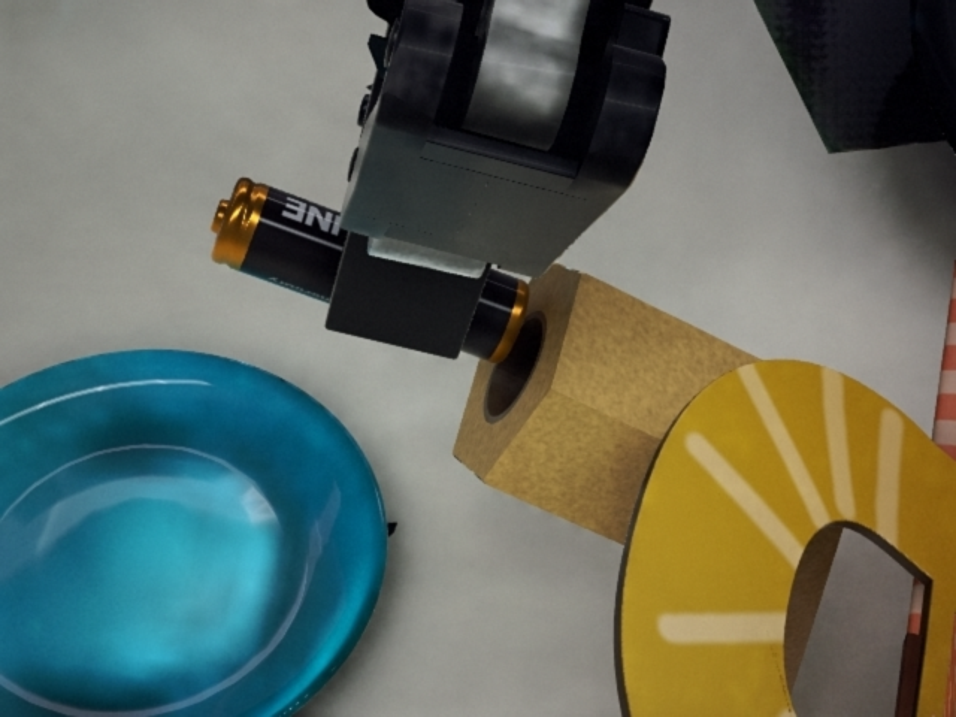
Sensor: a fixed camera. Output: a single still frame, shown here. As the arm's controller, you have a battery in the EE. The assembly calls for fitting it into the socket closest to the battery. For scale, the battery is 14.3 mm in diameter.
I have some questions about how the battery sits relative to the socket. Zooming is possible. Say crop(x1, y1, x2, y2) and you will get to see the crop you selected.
crop(220, 100, 630, 510)
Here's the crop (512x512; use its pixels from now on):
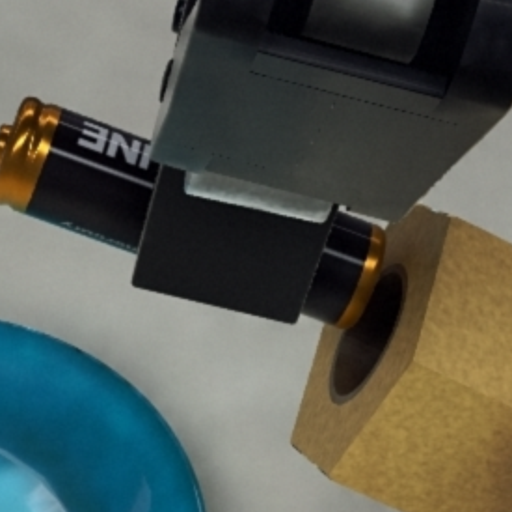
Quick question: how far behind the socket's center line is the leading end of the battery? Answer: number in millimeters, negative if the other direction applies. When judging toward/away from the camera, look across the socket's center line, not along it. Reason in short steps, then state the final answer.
Leading end at [367, 280], socket at [367, 333]
Gap along the axis ≈ 1.7 mm
Pushed straight in, it lands at [378, 285]
Its miss has a component of 10.0 px away from the viewer
Scale that way ≈ 2.41 px/mm
Offset = 10.0 / 2.41 = 4.1 mm
So: 4.1
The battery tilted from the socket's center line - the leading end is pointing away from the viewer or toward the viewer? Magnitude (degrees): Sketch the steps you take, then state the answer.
If it were straight, the battery would be seen about 73° from end-on
It's seen about 79° from end-on
Its rear end leans 79 - 73 = 6° away from the viewer, so its leading end points toward the viewer
So: 6° toward
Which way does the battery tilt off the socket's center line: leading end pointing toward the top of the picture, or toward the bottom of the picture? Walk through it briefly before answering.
Leading end at [367, 280]
30 mm back along its center line: [147, 199]
If it were straight, that would be at [159, 181]
The difference has a component of 21.3 px toward the bottom of the picture
At about 8.03 px/mm, that's 21.3 / 8.03 = 2.7 mm
Its rear end leans asin(2.7 / 30) = 5° that way, so its leading end points toward the top of the picture
So: up
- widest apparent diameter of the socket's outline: 135 px
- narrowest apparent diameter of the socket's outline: 42 px
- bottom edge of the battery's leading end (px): [348, 332]
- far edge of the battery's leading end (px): [358, 275]
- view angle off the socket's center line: 72°
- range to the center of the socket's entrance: 27.6 cm
